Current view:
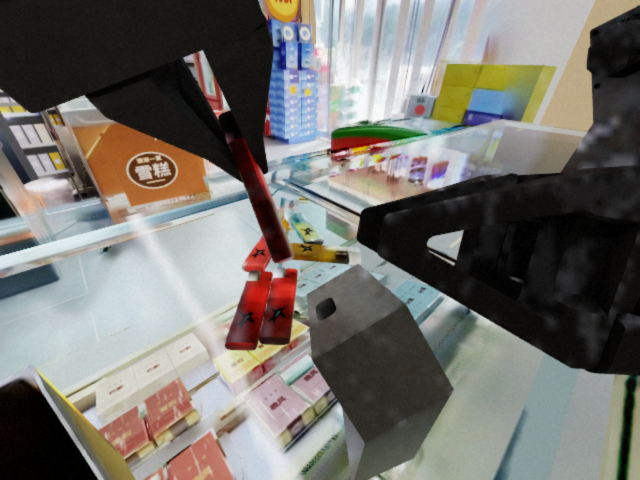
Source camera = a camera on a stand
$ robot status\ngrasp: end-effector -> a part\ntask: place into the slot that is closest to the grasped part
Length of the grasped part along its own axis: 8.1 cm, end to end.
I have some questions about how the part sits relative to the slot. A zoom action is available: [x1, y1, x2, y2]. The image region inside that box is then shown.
[80, 80, 400, 400]
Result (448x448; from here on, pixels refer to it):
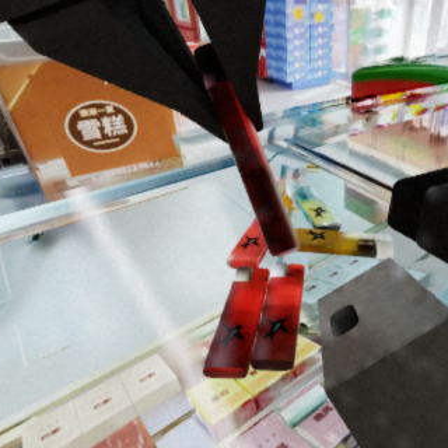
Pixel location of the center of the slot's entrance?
[343, 319]
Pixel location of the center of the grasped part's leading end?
[287, 253]
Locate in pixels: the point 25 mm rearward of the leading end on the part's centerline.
[263, 191]
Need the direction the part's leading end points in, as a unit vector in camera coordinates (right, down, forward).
[0.37, 0.93, -0.08]
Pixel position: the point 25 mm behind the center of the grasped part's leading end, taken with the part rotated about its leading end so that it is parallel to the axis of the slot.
[251, 195]
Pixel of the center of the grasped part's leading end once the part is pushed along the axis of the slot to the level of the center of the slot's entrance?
[330, 322]
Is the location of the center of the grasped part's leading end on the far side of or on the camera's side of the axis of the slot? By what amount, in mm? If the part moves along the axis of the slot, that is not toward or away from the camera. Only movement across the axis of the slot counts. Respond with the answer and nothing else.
5.4 mm to the far side
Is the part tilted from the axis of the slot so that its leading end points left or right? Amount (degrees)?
10 deg left
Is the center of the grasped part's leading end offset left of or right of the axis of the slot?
Left
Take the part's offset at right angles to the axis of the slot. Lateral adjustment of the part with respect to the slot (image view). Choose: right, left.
Right
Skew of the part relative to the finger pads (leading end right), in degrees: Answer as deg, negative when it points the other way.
-1
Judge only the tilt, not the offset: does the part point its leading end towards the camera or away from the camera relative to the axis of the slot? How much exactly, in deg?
11 deg towards
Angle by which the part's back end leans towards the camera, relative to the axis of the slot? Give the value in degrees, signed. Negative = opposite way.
-11
